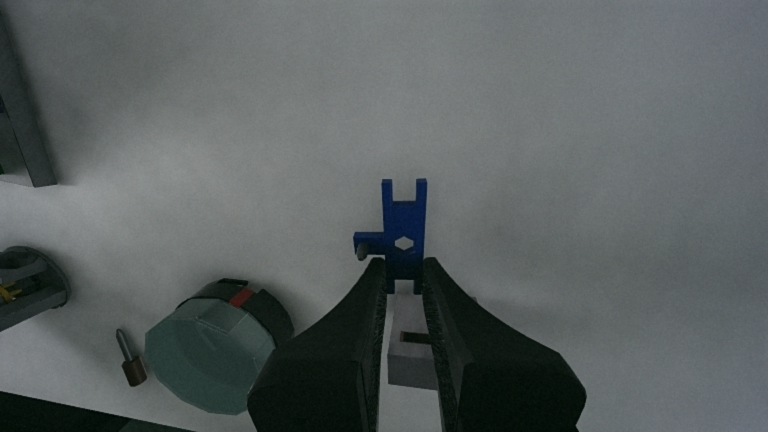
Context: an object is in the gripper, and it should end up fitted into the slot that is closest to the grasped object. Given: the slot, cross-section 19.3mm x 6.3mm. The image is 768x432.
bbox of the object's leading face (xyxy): [386, 287, 421, 295]
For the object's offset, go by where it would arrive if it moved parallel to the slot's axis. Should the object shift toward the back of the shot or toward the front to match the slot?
Toward the front
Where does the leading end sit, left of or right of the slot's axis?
left
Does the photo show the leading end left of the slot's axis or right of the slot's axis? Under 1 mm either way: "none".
left
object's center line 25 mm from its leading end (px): [404, 253]
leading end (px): [404, 291]
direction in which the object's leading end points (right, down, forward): [0.04, 0.87, 0.50]
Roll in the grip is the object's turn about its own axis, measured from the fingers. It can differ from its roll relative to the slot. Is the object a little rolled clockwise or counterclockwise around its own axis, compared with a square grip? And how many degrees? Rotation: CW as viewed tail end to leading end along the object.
1° clockwise
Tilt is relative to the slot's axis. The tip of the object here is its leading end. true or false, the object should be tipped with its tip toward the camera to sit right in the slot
true
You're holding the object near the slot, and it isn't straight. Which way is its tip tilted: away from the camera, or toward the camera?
away
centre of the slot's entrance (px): [421, 338]
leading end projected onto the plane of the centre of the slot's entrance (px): [403, 330]
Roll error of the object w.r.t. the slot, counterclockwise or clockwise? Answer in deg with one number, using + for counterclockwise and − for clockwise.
5
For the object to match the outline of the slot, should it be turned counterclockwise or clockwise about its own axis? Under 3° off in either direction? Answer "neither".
clockwise
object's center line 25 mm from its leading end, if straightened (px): [404, 248]
